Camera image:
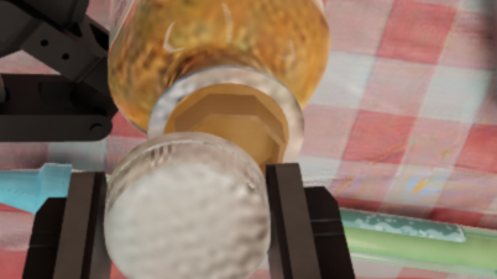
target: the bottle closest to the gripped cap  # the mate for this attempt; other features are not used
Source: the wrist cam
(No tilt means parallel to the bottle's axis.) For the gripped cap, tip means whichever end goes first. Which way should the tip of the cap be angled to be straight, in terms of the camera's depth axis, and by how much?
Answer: Toward the camera, 5°
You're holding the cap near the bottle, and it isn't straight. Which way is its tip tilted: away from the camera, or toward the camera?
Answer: away
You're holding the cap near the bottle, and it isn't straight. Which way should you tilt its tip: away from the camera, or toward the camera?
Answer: toward
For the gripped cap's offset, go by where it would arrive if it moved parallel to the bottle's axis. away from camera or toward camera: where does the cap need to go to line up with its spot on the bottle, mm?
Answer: away from camera, 12.9 mm
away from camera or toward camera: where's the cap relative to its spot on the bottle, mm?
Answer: toward camera, 12.9 mm
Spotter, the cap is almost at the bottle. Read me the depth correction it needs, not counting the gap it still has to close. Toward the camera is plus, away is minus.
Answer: -12.9 mm
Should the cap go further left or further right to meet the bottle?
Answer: right
